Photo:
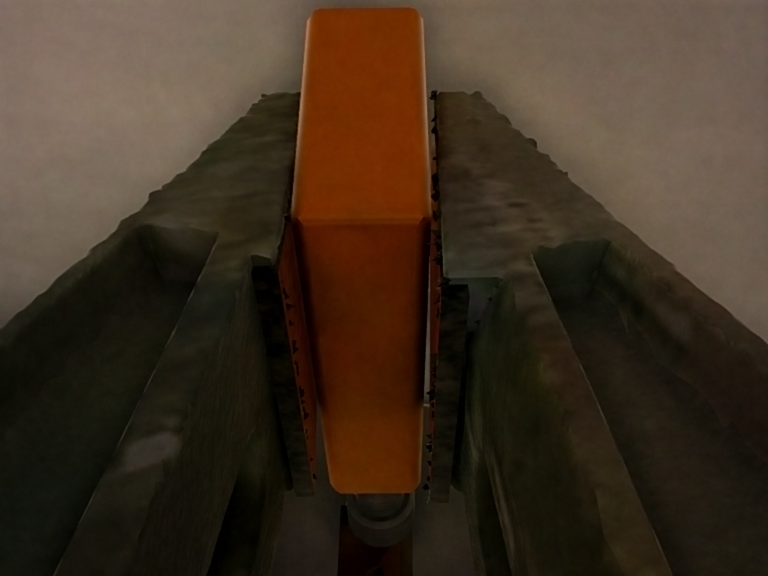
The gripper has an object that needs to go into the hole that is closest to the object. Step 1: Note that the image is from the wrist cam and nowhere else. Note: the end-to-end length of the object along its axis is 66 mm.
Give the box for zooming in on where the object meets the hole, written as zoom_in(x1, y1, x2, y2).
zoom_in(270, 256, 590, 576)
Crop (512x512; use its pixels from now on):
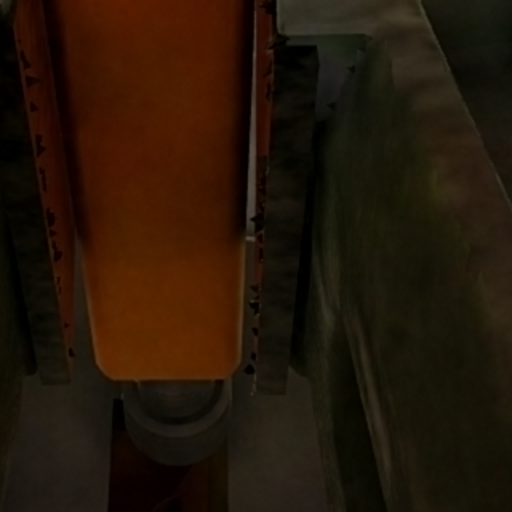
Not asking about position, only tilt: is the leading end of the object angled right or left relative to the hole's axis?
right
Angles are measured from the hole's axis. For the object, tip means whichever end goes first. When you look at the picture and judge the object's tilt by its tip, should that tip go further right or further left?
The tip should go further left.
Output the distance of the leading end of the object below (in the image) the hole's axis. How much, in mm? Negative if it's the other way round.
-2
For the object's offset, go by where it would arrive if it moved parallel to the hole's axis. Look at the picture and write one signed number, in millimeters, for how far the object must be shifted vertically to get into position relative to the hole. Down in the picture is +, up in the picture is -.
+2 mm
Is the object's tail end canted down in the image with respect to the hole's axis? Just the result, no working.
yes
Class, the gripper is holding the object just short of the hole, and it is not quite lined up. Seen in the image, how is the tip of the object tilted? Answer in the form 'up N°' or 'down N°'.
up 2°
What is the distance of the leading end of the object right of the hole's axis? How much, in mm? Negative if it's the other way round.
-1
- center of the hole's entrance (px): (169, 462)
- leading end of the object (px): (177, 417)
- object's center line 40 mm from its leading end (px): (164, 121)
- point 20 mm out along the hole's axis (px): (243, 347)
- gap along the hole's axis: 4 mm
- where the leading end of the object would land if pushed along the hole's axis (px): (163, 441)
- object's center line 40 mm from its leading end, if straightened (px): (361, 116)
